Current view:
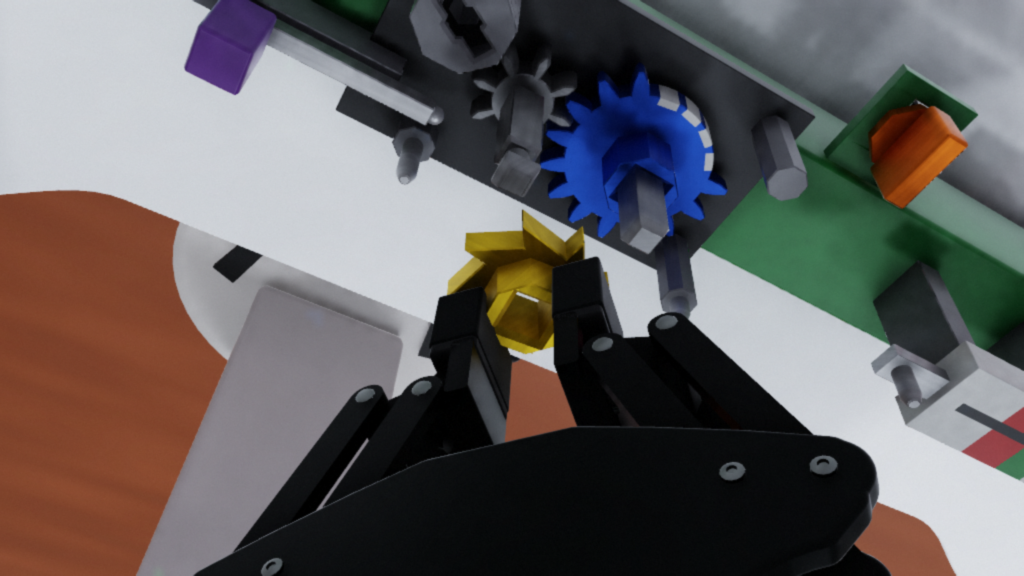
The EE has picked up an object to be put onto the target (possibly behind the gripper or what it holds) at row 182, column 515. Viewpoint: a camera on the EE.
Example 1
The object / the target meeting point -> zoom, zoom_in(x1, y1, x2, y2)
zoom_in(390, 90, 650, 350)
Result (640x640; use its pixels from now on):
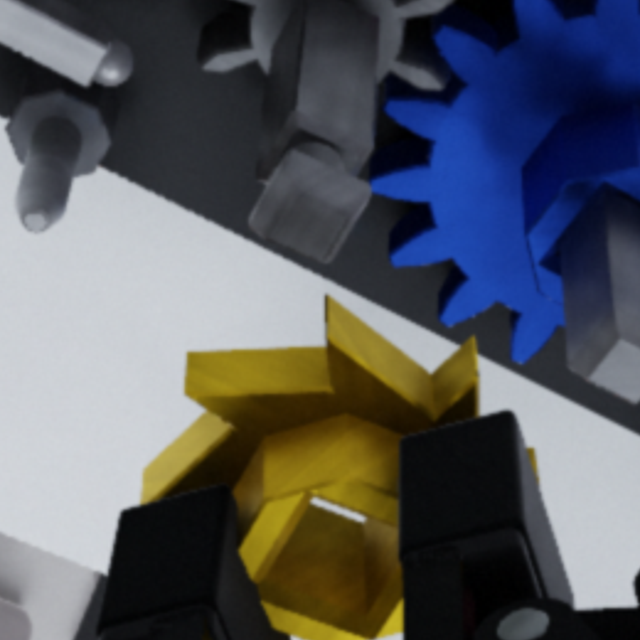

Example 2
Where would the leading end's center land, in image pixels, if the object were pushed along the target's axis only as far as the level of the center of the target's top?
[347, 319]

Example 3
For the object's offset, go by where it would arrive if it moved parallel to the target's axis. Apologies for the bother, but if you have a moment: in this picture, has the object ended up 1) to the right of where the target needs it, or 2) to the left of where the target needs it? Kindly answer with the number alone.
1

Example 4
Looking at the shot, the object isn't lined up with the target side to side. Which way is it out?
Right

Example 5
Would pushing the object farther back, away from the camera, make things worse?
Yes

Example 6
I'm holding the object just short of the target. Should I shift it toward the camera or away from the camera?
I should shift it toward the camera.

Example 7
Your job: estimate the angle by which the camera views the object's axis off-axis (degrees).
37 degrees

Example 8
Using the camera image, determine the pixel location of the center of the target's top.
[308, 227]

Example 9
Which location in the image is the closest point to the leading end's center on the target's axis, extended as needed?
[295, 361]

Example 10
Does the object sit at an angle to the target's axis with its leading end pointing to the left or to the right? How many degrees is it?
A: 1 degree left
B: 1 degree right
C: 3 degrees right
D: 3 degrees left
D

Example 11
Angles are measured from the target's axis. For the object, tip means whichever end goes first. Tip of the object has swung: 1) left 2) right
1

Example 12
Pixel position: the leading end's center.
[338, 456]
